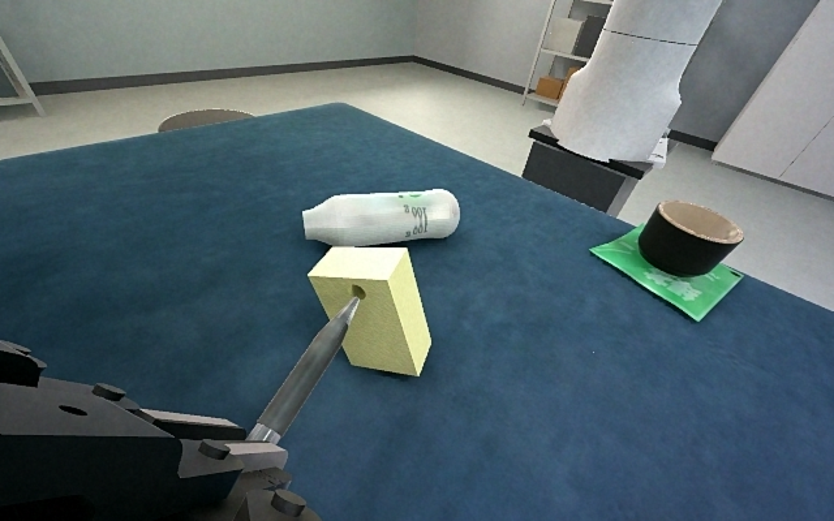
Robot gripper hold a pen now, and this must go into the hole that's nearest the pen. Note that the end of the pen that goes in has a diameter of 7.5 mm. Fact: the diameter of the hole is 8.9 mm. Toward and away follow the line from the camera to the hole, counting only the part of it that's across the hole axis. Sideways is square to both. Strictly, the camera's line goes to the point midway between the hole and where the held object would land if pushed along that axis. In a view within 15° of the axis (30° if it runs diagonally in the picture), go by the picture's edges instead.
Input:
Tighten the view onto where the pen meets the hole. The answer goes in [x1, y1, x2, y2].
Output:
[280, 260, 420, 400]
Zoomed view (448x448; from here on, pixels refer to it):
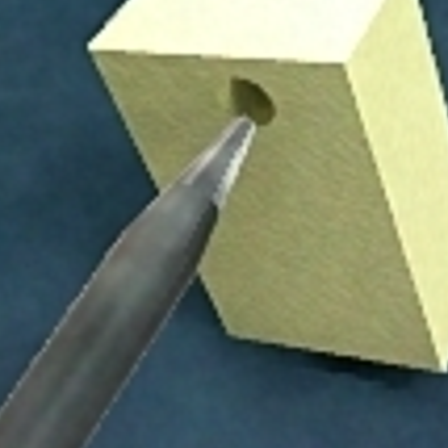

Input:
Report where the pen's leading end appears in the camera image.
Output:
(246, 123)

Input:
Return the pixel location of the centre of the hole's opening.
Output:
(245, 102)

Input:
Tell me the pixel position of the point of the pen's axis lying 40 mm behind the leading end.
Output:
(59, 402)

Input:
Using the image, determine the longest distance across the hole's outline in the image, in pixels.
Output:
66 px

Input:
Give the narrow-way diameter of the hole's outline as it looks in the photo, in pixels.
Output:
41 px

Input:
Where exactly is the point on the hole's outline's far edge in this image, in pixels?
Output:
(233, 118)

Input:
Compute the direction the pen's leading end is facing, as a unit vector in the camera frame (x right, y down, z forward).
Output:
[0.37, -0.66, 0.66]

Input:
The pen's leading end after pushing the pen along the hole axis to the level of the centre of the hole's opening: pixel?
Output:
(265, 95)

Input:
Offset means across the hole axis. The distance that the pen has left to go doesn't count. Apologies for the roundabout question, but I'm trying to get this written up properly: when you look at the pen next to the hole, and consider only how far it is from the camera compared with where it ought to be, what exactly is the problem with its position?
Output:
It's too close to the camera

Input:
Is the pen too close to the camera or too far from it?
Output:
Too close

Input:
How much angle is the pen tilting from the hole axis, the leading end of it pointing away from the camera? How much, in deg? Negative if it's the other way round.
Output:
-7

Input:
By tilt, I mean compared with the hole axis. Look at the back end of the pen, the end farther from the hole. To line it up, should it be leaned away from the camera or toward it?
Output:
Toward it
